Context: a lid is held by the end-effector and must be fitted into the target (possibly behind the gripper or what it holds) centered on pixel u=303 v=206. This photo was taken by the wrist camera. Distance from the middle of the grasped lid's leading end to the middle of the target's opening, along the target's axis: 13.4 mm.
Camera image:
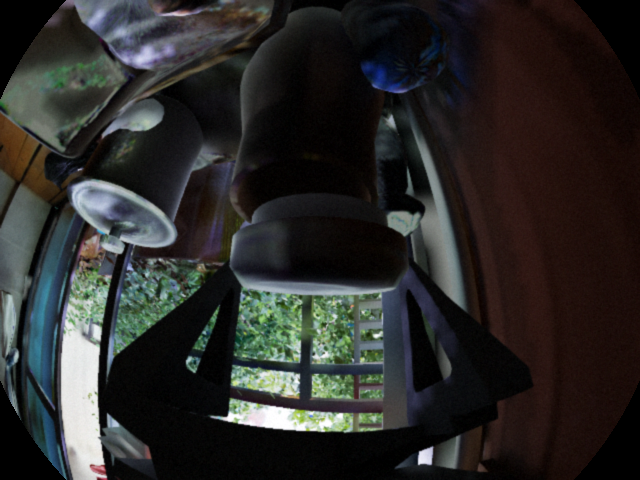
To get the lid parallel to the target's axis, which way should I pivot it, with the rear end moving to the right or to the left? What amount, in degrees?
1° left
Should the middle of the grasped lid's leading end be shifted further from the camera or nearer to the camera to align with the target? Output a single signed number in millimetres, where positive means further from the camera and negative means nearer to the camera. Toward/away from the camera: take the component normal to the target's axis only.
4.7
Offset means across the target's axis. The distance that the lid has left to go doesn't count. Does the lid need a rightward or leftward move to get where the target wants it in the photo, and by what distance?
Leftward, 8.8 mm
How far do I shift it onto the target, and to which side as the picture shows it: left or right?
8.8 mm to the left
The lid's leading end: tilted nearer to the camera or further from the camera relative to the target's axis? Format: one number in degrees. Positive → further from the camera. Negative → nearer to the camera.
-9
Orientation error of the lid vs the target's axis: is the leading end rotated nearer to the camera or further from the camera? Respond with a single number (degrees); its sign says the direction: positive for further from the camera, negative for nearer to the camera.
-9
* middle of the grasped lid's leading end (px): [319, 224]
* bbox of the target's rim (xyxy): [237, 159, 370, 236]
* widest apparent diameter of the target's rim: 134 px
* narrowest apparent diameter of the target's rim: 77 px
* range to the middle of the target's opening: 13.0 cm
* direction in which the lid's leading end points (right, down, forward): [0.02, -0.96, 0.29]
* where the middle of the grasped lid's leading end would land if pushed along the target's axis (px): [320, 202]
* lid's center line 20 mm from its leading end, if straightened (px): [318, 263]
